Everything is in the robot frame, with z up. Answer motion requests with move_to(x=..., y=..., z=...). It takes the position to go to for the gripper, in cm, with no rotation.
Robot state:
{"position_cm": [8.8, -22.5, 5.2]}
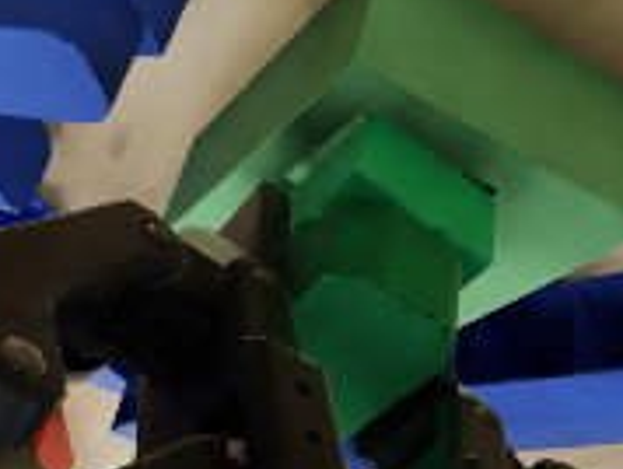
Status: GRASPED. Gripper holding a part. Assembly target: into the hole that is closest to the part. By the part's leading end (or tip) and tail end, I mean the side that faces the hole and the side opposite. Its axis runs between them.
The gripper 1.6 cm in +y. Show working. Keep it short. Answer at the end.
Now at [8.8, -22.5, 5.2]
Move by [0.0, 1.6, 0.0]
x: 8.8 + 0.0 = 8.8
y: -22.5 + 1.6 = -20.9
z: 5.2 + 0.0 = 5.2
Answer: move_to(x=8.8, y=-20.9, z=5.2)
